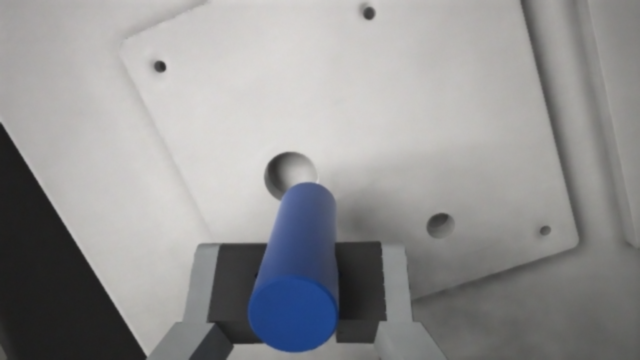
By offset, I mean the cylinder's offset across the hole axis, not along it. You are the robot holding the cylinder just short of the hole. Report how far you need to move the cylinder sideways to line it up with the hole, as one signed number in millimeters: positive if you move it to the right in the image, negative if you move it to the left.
-6.6 mm

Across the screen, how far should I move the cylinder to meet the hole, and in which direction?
6.6 mm to the left

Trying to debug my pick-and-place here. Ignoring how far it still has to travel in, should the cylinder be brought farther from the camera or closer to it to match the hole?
Closer

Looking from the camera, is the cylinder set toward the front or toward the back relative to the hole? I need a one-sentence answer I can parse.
It is set toward the back.
